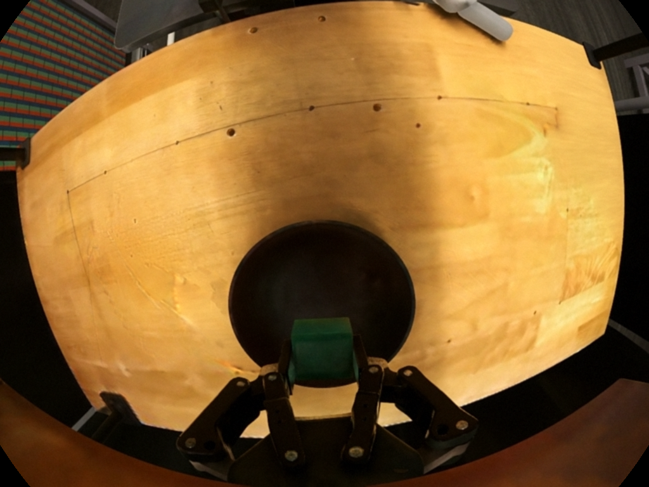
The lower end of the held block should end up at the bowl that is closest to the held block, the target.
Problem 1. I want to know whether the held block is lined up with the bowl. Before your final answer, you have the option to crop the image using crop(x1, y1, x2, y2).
crop(130, 80, 490, 440)
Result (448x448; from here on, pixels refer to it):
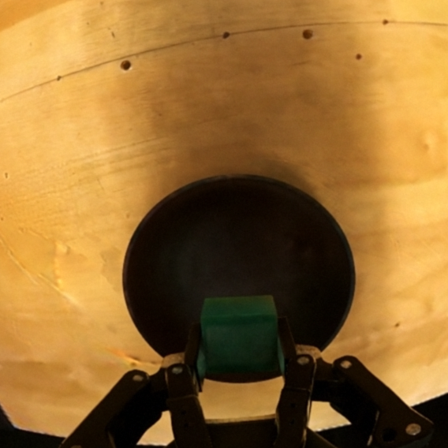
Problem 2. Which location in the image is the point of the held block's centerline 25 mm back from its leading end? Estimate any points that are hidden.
(240, 344)
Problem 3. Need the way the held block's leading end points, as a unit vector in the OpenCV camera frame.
[-0.02, -0.10, 1.00]
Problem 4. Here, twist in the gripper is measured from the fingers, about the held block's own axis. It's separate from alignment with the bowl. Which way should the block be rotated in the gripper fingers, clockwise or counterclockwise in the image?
Counterclockwise
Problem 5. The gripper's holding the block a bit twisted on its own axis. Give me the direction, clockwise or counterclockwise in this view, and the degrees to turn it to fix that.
Counterclockwise, 2°
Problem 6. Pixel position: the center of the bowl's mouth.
(238, 295)
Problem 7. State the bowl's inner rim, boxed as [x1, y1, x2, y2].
[126, 179, 351, 380]
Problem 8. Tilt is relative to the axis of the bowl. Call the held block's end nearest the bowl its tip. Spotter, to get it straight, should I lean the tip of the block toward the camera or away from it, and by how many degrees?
Toward the camera, 6°
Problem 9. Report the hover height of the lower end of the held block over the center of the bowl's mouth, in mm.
35.5 mm
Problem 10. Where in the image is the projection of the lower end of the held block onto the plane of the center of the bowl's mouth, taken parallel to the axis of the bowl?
(240, 296)
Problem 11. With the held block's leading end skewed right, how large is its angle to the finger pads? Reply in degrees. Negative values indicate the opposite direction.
0
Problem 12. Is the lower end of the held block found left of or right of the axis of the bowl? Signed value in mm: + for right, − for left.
0.8
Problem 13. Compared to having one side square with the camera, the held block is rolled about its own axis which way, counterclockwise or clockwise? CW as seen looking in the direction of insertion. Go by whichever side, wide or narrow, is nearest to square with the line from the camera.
counterclockwise
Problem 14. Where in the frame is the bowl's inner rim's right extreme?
(351, 292)
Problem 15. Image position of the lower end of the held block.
(239, 324)
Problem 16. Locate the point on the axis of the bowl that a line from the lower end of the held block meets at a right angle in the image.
(238, 323)
